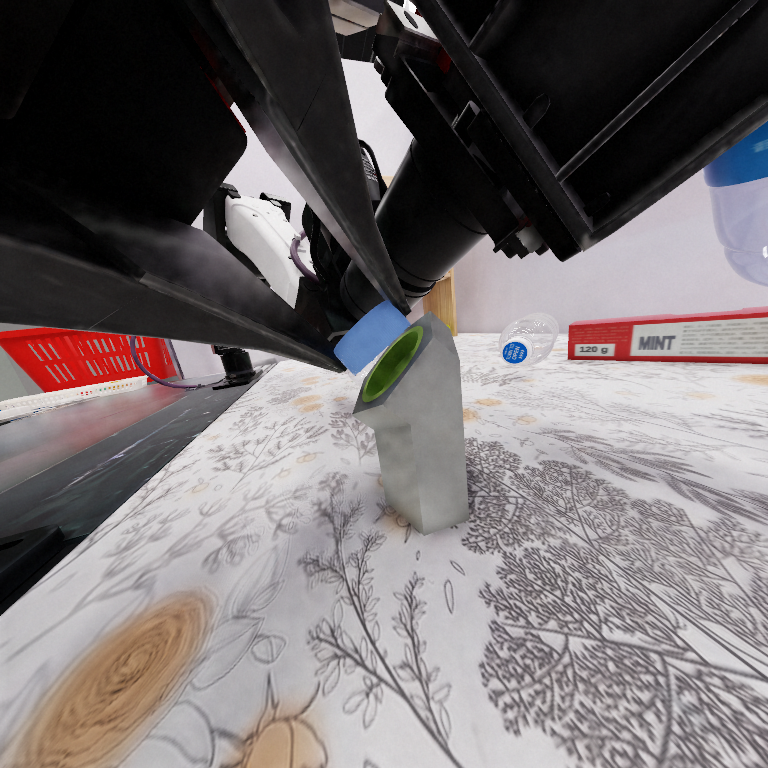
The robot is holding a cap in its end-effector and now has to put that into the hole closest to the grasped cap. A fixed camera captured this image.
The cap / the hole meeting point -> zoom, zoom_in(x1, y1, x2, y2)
zoom_in(330, 280, 480, 430)
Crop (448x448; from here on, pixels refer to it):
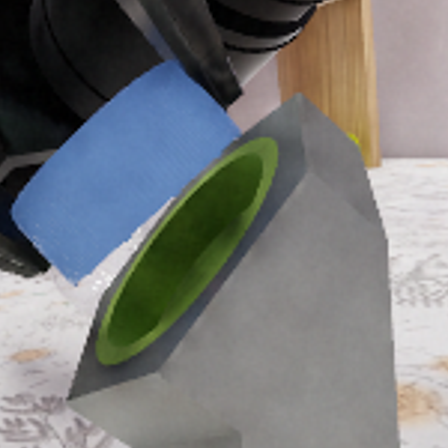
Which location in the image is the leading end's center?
(157, 211)
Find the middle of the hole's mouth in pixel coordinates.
(180, 248)
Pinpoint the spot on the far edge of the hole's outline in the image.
(159, 231)
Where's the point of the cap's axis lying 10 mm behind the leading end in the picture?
(109, 159)
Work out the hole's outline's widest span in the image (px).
241 px
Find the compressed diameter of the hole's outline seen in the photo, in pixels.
63 px
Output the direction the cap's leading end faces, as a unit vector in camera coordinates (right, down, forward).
[0.67, 0.73, 0.12]
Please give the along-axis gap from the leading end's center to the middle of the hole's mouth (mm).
6 mm
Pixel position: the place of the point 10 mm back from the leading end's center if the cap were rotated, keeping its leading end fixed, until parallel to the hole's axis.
(102, 168)
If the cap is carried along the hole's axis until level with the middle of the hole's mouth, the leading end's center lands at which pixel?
(190, 237)
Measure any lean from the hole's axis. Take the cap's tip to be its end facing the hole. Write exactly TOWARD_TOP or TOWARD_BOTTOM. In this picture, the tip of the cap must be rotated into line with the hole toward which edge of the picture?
TOWARD_TOP
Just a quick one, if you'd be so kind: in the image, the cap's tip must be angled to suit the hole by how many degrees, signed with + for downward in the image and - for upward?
-10°
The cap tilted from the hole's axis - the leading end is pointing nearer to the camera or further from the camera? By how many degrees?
nearer, 11°
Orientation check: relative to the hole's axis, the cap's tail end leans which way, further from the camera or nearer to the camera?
further
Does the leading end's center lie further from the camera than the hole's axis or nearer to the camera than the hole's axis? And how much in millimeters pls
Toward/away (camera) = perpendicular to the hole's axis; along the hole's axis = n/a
nearer, 1 mm
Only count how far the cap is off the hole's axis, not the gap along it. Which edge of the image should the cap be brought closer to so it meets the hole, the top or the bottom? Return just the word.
bottom
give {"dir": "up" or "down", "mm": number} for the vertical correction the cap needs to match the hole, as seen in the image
{"dir": "down", "mm": 2}
